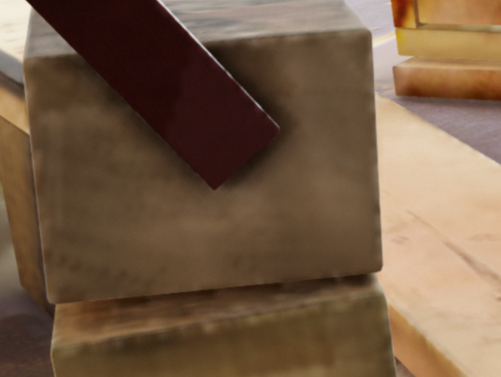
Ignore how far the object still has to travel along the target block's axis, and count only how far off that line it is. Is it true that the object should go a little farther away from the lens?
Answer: No

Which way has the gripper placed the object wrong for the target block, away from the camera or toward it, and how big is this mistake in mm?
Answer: Away from the camera, 6.5 mm.

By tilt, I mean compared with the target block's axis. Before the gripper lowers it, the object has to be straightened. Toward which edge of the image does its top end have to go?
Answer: Left
